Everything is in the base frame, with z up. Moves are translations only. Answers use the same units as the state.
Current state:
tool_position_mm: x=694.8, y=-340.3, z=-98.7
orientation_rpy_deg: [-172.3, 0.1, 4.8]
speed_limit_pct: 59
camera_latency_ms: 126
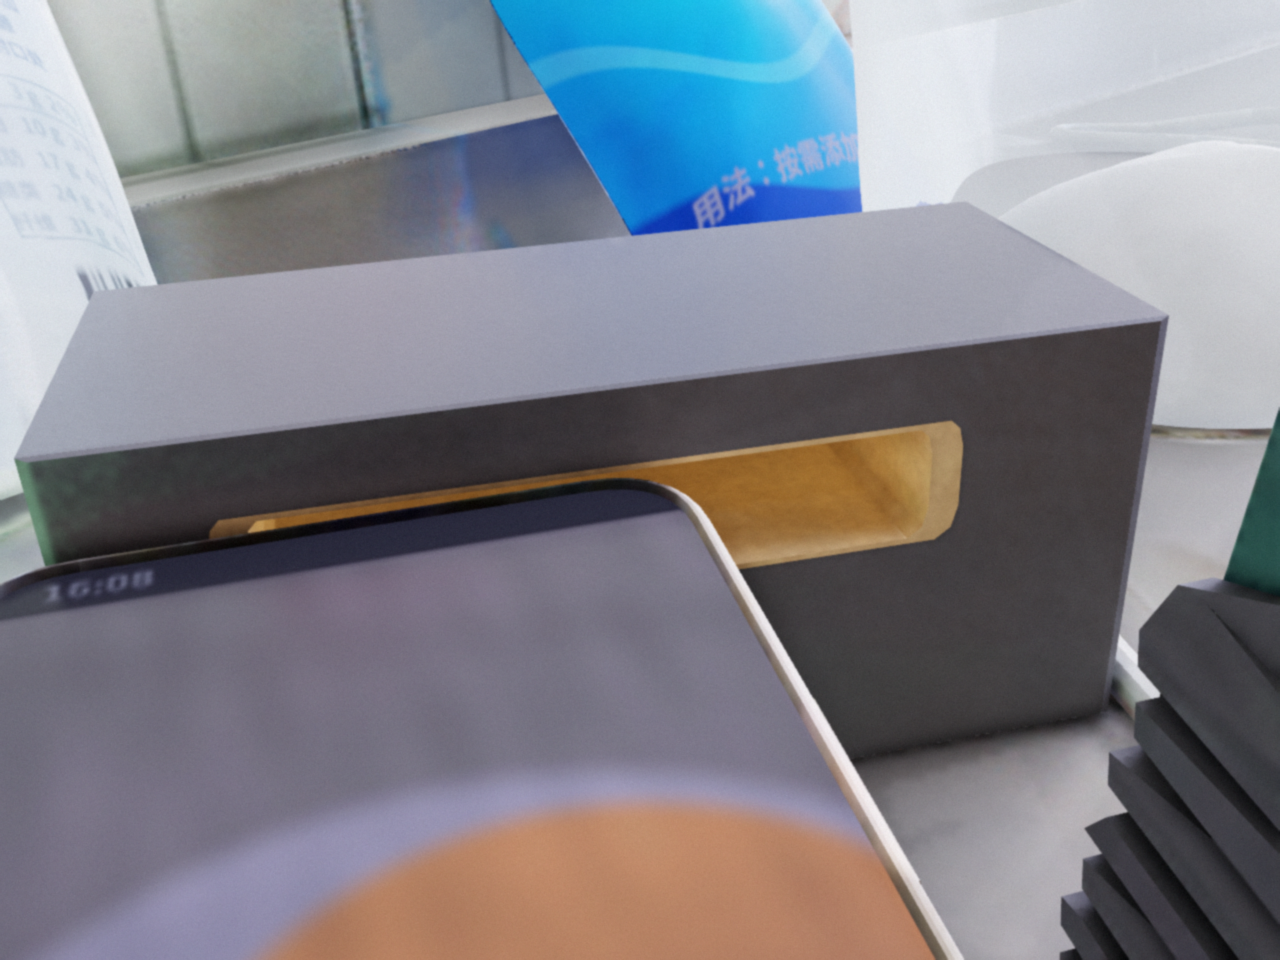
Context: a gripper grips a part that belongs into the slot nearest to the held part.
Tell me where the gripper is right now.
x=694.8, y=-340.3, z=-98.7
